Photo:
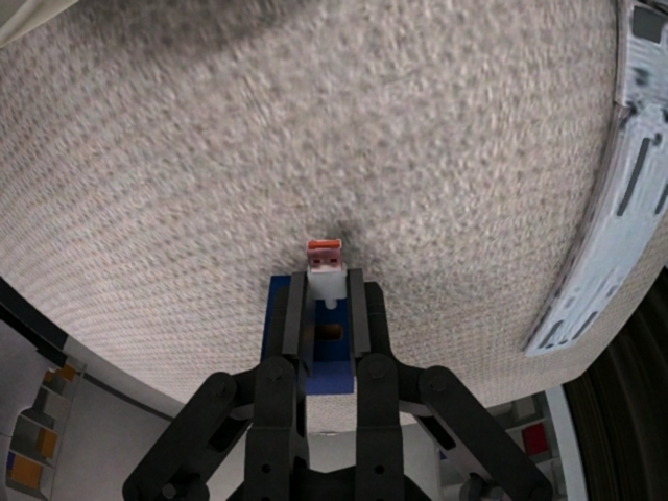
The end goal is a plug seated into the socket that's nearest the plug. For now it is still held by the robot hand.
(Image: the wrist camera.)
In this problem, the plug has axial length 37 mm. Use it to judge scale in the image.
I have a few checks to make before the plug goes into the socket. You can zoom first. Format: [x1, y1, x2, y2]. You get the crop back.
[260, 220, 390, 350]
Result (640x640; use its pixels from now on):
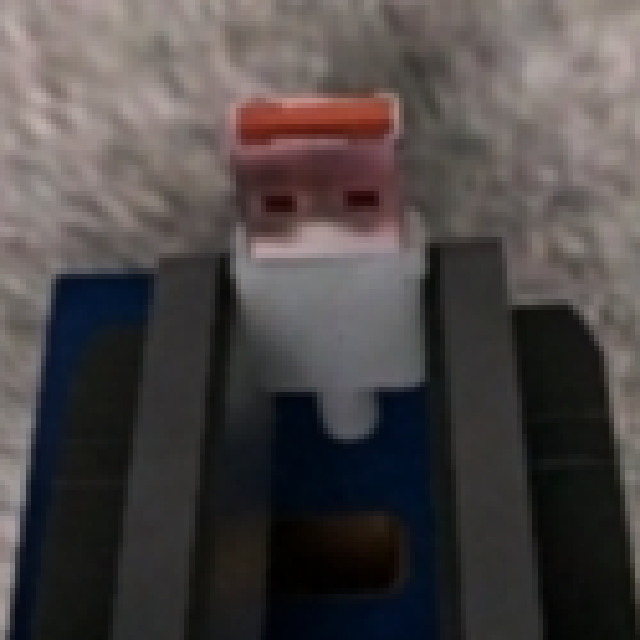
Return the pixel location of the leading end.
(349, 418)
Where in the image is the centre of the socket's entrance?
(309, 555)
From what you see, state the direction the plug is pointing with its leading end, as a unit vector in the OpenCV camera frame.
[0.06, 0.70, 0.71]
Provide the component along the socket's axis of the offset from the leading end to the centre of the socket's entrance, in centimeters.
0.7 cm
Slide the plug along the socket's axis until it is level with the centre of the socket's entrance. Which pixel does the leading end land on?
(353, 458)
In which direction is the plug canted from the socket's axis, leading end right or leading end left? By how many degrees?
right, 1 degree
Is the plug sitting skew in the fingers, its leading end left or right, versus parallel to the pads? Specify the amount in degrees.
left, 1 degree
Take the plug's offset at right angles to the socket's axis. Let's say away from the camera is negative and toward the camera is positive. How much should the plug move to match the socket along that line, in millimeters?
+10 mm
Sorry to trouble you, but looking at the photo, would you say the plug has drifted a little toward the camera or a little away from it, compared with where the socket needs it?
away
